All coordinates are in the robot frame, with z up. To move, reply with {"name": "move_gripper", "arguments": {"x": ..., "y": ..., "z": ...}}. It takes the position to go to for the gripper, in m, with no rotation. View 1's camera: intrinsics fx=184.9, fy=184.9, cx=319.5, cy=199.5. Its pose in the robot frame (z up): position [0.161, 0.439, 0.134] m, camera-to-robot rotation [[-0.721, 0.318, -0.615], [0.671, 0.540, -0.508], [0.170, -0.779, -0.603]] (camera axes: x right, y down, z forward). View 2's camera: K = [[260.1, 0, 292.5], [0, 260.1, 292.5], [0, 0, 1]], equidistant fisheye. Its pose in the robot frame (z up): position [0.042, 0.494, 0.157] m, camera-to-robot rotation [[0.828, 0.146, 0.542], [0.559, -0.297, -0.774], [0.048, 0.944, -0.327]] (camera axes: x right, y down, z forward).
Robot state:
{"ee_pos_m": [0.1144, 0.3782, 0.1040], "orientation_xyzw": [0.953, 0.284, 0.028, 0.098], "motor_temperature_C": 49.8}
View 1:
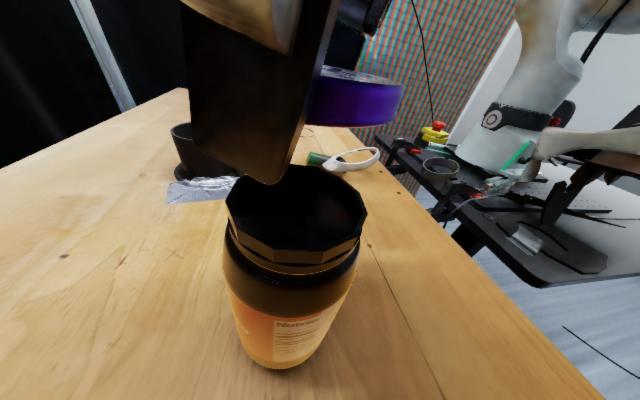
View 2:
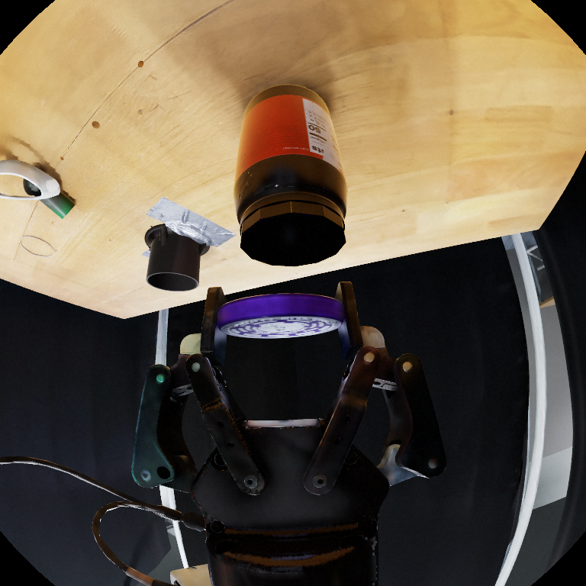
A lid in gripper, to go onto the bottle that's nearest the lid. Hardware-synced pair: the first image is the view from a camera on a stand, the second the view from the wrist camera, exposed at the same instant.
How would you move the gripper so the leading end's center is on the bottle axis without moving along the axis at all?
{"name": "move_gripper", "arguments": {"x": 0.1182, "y": 0.3882, "z": 0.1040}}
